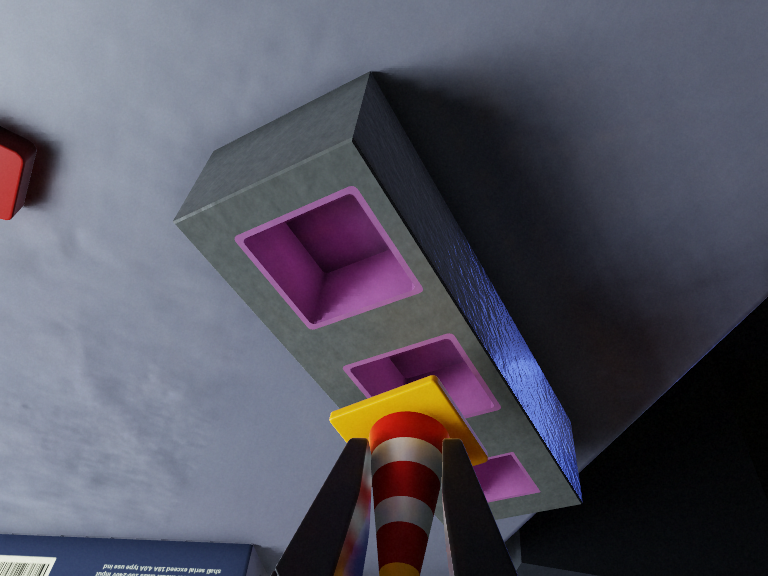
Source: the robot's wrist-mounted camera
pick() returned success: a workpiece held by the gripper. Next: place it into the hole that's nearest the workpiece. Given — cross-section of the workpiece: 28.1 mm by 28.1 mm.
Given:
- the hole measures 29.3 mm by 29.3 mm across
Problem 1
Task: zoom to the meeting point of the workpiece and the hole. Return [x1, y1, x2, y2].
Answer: [170, 126, 620, 576]
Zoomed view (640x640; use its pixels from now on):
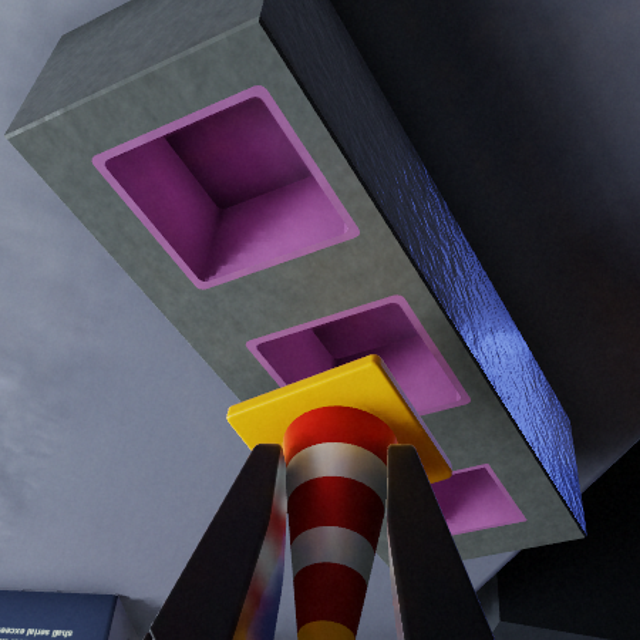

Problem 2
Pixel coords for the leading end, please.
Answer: (341, 436)

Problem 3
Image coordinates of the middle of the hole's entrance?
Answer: (359, 373)

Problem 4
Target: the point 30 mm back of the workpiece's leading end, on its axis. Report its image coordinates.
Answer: (329, 594)

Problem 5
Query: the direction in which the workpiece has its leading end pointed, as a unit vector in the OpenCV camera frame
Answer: [0.09, -0.55, 0.83]

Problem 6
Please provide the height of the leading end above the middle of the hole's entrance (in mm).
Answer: 20.2 mm

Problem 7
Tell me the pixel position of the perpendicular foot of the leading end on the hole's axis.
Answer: (354, 464)

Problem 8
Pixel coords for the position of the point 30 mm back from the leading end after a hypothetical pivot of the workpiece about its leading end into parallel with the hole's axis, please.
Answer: (327, 610)

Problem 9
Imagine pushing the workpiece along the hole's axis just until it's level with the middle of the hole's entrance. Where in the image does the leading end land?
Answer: (348, 345)

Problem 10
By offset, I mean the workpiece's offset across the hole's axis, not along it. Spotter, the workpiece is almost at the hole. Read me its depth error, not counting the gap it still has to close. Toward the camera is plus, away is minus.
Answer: +7.5 mm

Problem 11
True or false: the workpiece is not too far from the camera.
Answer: True

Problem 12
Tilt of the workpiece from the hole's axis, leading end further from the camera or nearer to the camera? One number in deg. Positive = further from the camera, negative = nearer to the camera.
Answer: 8

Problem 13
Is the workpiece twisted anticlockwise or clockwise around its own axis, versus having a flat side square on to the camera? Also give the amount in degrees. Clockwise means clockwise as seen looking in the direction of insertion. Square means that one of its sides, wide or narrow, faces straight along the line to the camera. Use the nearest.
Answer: anticlockwise, 32°

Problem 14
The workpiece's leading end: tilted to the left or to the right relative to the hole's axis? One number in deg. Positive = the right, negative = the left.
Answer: 0

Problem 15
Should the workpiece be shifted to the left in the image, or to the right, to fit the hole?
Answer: It should be shifted to the right.

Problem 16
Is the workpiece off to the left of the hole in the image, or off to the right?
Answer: It's off to the left.

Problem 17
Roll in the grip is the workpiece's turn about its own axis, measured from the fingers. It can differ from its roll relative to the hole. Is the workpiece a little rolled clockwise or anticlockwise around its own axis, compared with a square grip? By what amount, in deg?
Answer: anticlockwise, 25°
